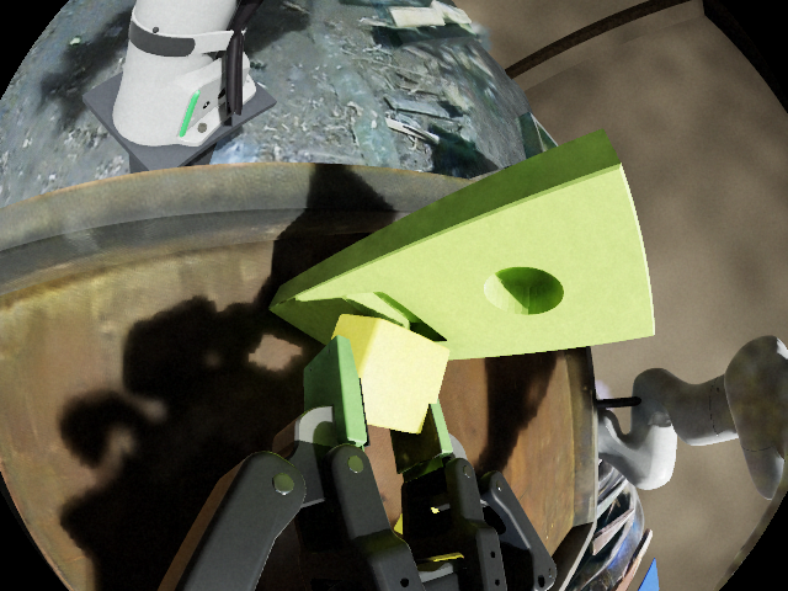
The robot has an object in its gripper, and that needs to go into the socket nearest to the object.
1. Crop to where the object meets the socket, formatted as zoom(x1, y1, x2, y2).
zoom(260, 260, 520, 520)
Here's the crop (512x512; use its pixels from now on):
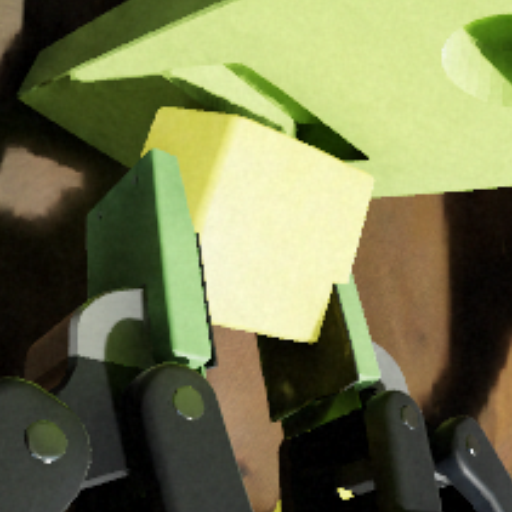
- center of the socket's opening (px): (266, 118)
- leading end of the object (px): (269, 141)
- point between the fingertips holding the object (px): (219, 214)
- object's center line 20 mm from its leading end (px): (240, 246)
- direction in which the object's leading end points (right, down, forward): [0.27, -0.92, 0.30]
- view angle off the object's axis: 79°
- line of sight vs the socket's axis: 65°
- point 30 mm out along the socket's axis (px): (215, 265)
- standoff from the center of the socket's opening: 5.2 mm
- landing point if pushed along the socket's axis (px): (277, 116)
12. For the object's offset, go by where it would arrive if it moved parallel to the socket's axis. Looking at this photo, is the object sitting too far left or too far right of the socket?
It's sitting too far right.
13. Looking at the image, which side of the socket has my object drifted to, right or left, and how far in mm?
Right, 2.0 mm
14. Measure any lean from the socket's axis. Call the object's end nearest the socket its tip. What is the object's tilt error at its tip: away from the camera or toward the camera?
The tip is off by 12° toward the camera.
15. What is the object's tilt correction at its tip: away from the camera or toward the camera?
The tip needs 12° away from the camera.
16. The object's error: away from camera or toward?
Toward the camera.
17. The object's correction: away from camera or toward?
Away from the camera.
